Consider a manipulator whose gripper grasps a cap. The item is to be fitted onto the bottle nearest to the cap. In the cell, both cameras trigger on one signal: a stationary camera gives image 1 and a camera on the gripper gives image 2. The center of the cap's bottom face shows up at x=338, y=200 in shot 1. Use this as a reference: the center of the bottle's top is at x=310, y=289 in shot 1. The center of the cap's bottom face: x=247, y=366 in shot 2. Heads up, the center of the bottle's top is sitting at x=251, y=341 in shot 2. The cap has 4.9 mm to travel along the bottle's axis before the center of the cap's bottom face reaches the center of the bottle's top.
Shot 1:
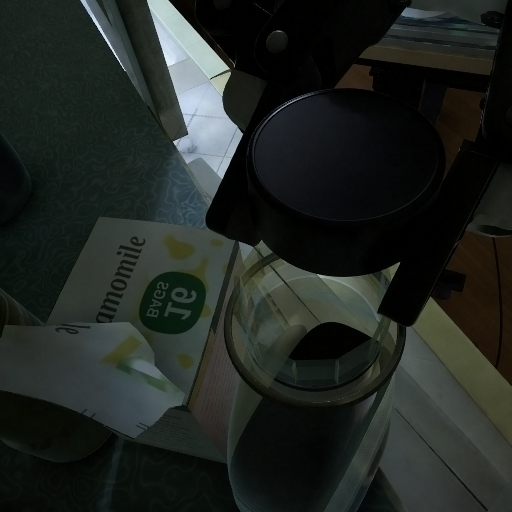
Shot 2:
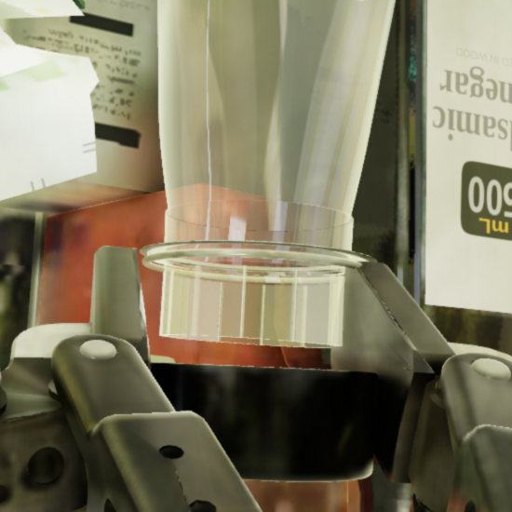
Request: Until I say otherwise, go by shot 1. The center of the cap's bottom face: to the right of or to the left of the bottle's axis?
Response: Right
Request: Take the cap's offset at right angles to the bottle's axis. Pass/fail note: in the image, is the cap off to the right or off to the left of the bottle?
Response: Off to the right
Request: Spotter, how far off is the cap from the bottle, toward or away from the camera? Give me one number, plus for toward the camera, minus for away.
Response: -20 mm
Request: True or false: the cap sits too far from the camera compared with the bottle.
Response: True
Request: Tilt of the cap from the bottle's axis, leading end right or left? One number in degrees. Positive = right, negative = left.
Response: -1
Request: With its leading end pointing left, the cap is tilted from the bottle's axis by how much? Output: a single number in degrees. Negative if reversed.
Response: 1
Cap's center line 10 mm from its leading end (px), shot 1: x=341, y=170
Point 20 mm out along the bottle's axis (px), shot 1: x=308, y=235
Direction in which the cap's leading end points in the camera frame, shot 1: [0.10, 0.54, 0.83]
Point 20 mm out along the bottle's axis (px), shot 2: x=245, y=451
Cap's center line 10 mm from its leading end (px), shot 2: x=246, y=429
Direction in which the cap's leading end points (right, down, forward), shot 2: [0.05, -0.99, 0.13]
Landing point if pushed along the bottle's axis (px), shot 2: x=249, y=336
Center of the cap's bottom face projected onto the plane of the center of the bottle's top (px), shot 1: x=338, y=214
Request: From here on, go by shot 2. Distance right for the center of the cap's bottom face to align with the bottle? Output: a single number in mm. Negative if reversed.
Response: 0
